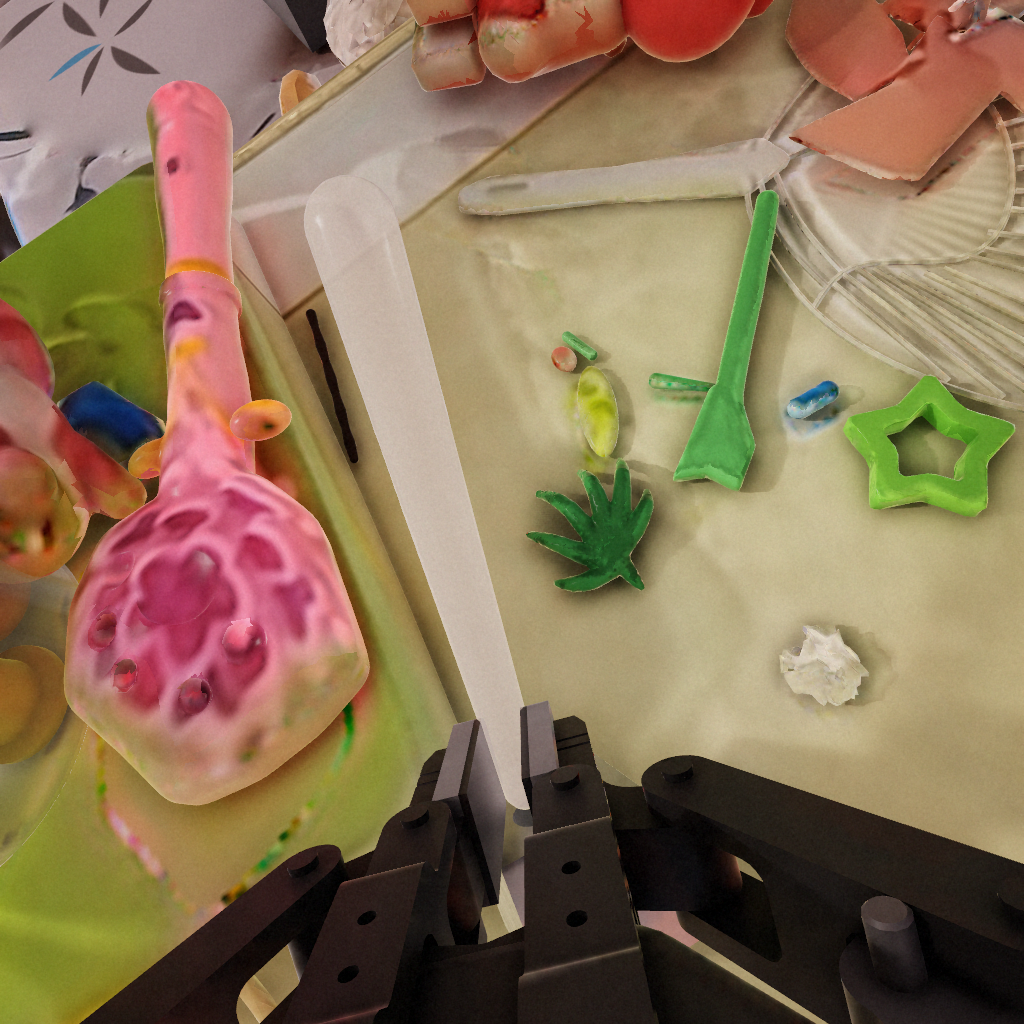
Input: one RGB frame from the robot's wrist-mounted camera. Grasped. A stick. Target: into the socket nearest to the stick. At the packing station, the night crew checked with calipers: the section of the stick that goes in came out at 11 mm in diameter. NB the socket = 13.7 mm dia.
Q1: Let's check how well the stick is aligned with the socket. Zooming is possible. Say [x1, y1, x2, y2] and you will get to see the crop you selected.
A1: [380, 640, 620, 880]
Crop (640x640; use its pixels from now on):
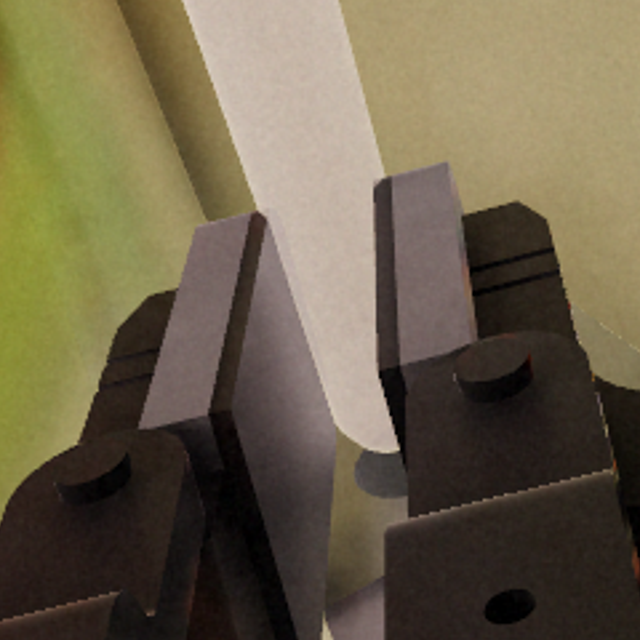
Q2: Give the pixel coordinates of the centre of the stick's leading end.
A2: (399, 439)
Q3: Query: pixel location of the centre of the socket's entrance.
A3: (424, 449)
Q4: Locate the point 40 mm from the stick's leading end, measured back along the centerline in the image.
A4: (272, 26)
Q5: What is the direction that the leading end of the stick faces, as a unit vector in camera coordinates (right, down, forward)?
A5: [0.28, 0.95, 0.15]
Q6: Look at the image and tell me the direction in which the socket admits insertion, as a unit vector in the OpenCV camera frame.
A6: [0.34, 0.94, 0.08]
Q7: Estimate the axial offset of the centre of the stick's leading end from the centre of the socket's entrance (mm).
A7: 2.0 mm
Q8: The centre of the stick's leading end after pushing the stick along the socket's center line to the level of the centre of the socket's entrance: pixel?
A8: (407, 459)
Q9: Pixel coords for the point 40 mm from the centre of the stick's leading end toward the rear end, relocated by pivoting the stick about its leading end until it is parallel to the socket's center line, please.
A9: (242, 25)
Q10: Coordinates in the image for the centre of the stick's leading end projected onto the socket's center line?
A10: (417, 428)
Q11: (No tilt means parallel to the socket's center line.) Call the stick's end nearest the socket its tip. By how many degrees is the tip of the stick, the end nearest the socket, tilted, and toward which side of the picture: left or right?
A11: 3.3° to the left
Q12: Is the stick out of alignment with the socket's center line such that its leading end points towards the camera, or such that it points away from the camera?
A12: away
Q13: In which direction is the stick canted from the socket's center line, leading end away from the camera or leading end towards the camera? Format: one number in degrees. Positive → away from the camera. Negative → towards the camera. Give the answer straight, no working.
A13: 4.8
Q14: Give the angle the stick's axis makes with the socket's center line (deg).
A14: 5.8 deg
